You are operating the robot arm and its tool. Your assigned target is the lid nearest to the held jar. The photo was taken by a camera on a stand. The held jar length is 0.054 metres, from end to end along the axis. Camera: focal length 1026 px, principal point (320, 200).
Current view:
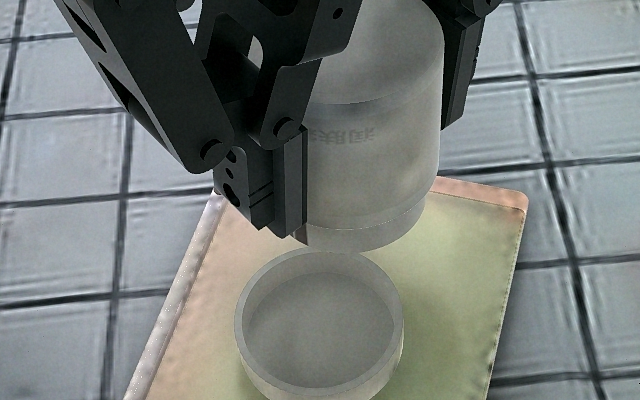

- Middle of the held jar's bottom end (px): (348, 193)
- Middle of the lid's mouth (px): (318, 317)
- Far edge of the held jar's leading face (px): (341, 138)
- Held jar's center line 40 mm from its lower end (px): (342, 79)
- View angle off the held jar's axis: 43 deg
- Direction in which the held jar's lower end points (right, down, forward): [0.05, 0.67, 0.74]
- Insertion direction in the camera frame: [0.07, 0.57, 0.82]
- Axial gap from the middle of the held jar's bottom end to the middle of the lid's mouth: 25.5 mm
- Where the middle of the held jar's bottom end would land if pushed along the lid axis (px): (351, 244)
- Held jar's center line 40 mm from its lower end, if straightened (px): (340, 94)
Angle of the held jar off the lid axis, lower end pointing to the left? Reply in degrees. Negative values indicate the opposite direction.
1
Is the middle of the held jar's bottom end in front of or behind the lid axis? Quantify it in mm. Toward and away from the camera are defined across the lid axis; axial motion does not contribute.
Behind, 22.6 mm
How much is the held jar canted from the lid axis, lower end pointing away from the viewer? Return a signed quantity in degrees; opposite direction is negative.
-7
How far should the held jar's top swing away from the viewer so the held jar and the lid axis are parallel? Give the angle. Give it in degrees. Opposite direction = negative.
-7
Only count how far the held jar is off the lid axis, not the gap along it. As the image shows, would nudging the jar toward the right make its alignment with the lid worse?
Yes
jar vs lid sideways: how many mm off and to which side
11.6 mm, right
